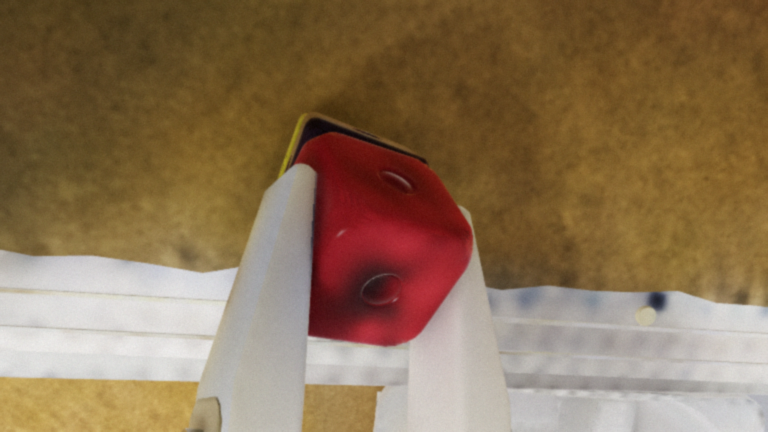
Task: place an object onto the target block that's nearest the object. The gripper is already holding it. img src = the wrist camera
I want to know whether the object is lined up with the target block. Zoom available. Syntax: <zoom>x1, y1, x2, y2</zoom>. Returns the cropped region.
<zoom>200, 0, 520, 320</zoom>
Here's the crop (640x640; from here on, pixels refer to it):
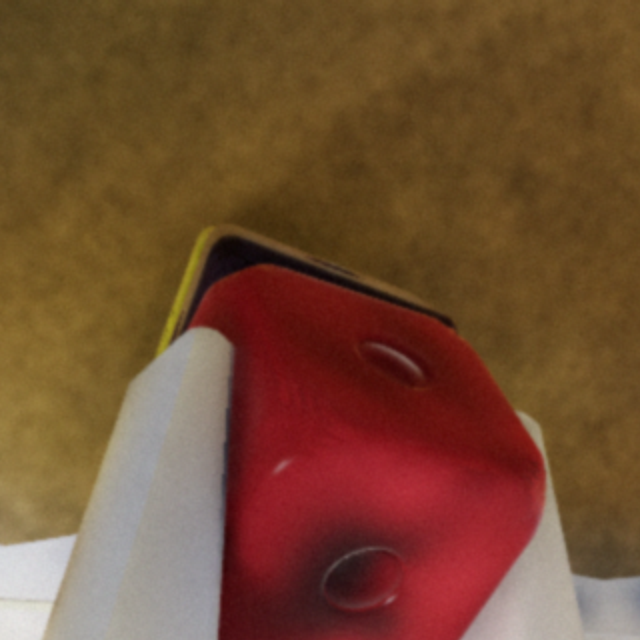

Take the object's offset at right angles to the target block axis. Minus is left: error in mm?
-1.9 mm

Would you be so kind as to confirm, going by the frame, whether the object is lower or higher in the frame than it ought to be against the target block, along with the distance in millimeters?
Higher, 3.6 mm

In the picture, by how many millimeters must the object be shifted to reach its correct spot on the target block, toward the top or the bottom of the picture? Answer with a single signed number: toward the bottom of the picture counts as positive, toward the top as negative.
+3.6 mm

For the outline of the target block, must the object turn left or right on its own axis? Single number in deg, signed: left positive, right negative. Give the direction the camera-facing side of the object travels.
2

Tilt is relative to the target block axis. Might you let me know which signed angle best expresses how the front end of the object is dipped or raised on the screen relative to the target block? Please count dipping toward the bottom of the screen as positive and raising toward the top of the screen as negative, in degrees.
-25°

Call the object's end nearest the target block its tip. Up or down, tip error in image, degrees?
Up 25°

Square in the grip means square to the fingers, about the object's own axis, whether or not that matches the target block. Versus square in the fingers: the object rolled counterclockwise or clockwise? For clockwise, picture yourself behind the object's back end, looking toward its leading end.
clockwise

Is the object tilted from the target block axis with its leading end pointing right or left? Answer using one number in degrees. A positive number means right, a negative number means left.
-9

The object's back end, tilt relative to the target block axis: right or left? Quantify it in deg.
9° right

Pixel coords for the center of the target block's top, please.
(299, 405)

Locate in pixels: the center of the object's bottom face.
(290, 395)

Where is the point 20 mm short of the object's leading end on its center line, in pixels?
(332, 500)

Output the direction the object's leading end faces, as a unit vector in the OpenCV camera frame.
[-0.28, -0.59, 0.75]

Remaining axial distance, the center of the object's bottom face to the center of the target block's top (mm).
Hard to tell when looking along the axis: probably 7 to 23 mm. A side view would settle it.

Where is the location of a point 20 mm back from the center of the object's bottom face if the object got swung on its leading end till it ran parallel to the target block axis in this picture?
(303, 429)

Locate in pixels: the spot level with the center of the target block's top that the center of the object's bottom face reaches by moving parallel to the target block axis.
(284, 378)
